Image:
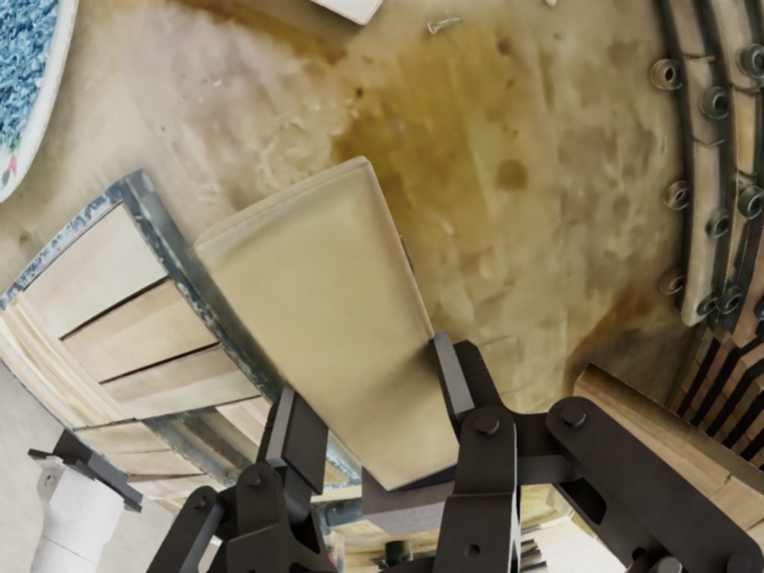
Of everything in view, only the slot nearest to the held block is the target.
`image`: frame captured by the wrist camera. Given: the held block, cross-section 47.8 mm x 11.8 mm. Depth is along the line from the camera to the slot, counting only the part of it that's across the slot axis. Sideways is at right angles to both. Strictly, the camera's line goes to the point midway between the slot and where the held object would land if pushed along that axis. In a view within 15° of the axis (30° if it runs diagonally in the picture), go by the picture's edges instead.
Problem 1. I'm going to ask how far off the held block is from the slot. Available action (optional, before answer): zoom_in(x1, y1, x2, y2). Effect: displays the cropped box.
zoom_in(180, 133, 620, 573)
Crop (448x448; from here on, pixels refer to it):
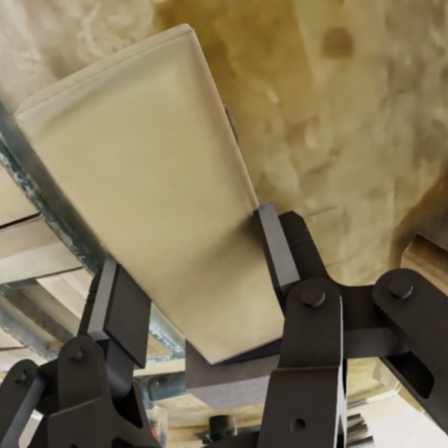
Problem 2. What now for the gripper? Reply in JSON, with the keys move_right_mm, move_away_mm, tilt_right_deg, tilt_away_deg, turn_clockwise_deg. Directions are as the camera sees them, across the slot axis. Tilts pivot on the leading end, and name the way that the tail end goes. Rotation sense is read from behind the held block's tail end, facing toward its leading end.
{"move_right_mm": -0.3, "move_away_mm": -2.5, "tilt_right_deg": -1, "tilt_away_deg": 1, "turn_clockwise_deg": 12}
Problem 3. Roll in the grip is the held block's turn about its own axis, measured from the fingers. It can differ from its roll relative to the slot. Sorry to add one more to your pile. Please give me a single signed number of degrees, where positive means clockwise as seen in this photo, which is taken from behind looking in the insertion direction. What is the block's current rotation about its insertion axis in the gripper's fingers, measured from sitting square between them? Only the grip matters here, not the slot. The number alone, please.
-8.4
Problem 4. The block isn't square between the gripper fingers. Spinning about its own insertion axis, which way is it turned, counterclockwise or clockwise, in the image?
counterclockwise
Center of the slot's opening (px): (255, 345)
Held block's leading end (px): (252, 338)
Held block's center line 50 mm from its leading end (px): (221, 289)
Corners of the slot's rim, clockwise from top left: (206, 341), (303, 319), (309, 346), (207, 368)
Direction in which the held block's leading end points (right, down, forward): [0.33, 0.77, 0.54]
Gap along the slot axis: 3 mm
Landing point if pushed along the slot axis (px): (253, 341)
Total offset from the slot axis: 3 mm
